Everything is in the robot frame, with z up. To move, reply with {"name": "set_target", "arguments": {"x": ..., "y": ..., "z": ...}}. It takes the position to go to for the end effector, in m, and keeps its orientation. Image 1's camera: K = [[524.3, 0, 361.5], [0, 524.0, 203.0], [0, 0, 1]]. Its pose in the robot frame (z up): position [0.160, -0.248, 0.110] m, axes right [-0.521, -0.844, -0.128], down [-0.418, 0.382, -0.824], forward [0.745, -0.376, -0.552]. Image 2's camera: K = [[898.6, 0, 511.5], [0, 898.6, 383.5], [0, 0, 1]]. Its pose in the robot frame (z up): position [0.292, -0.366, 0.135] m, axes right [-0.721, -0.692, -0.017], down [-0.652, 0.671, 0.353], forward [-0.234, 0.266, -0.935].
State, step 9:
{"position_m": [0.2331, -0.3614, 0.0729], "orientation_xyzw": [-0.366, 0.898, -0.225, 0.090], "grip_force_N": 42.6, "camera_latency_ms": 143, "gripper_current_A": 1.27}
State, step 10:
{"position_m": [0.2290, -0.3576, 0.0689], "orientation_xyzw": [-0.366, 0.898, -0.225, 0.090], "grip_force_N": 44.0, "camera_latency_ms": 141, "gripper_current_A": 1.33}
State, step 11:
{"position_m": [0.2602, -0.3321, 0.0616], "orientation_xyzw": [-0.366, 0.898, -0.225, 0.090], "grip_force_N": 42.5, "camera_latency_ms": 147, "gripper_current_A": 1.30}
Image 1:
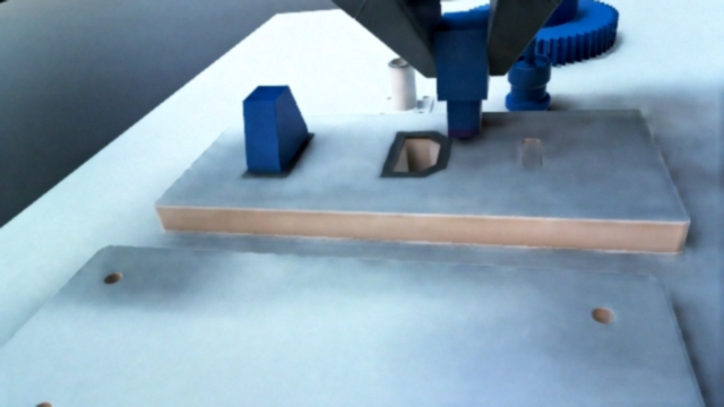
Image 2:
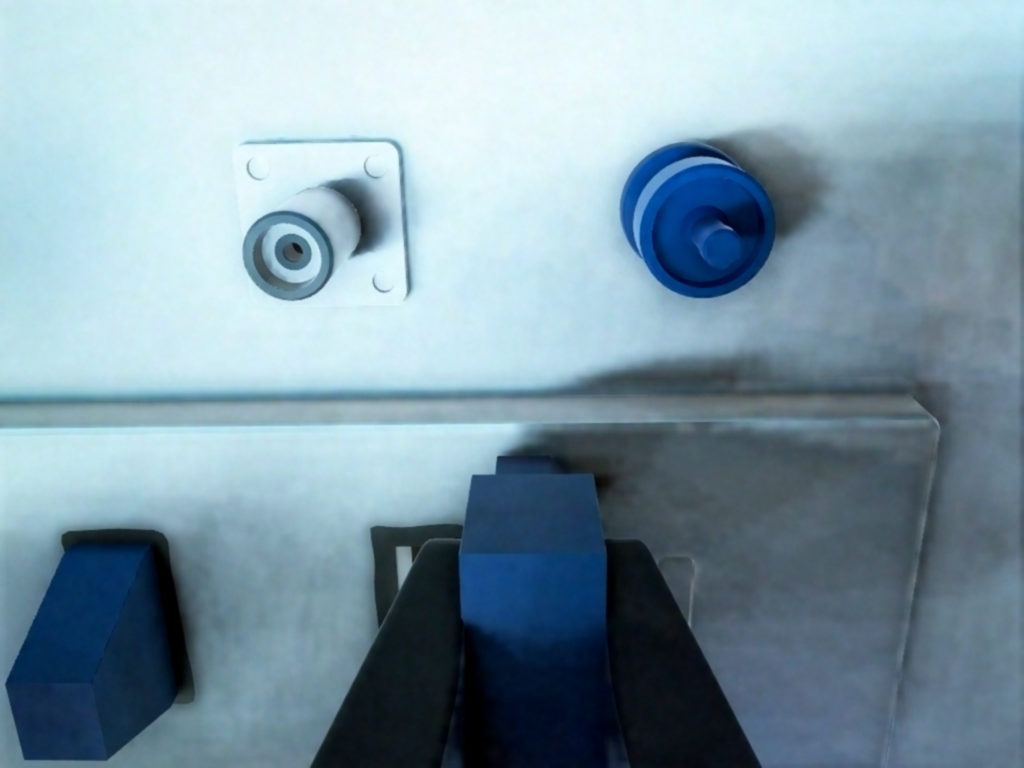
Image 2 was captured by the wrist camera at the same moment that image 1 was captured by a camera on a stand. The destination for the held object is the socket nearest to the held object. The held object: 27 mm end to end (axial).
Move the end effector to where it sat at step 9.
{"name": "set_target", "arguments": {"x": 0.2331, "y": -0.3614, "z": 0.0729}}

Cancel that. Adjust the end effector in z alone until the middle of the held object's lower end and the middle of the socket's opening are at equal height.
{"name": "set_target", "arguments": {"x": 0.2602, "y": -0.3321, "z": 0.0602}}

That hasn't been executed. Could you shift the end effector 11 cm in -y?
{"name": "set_target", "arguments": {"x": 0.2602, "y": -0.4421, "z": 0.0616}}
